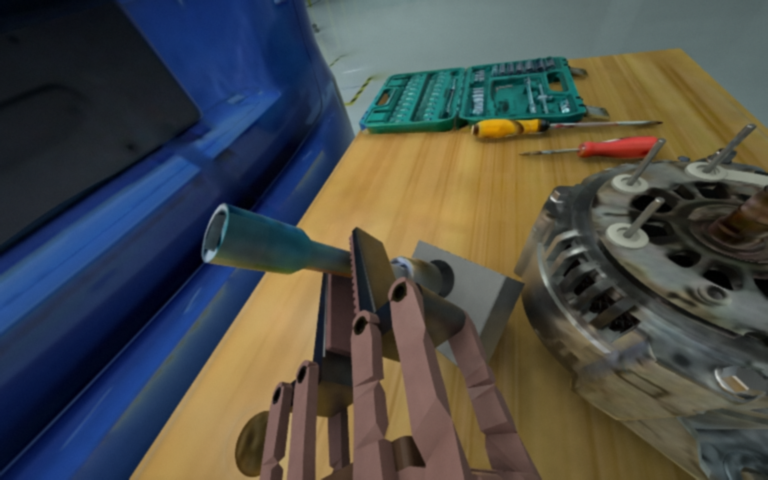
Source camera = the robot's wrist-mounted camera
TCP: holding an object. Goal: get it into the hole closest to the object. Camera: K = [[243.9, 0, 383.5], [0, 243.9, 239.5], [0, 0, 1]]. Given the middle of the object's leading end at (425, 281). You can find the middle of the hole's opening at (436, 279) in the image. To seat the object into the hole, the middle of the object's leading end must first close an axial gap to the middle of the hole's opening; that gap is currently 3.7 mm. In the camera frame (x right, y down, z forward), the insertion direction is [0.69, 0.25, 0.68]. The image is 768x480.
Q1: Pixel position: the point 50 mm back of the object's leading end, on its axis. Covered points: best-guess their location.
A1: (384, 273)
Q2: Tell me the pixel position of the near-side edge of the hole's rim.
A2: (454, 283)
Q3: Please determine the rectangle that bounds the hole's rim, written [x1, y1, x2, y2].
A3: [419, 259, 454, 300]
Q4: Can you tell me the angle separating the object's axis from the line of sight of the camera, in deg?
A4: 32°
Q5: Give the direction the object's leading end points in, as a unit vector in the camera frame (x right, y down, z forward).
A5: [0.65, 0.23, 0.72]
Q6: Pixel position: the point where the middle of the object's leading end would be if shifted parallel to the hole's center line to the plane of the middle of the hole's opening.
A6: (428, 282)
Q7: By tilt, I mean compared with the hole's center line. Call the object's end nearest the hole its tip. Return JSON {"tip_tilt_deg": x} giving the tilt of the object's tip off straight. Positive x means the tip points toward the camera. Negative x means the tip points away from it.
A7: {"tip_tilt_deg": -4}
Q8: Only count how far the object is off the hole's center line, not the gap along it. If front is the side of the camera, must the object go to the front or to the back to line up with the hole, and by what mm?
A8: To the front, 6.7 mm.
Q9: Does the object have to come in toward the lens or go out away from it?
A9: in
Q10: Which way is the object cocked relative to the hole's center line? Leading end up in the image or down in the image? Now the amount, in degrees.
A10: Up, 1°
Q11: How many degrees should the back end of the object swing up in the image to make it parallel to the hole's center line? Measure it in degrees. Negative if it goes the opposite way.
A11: 1
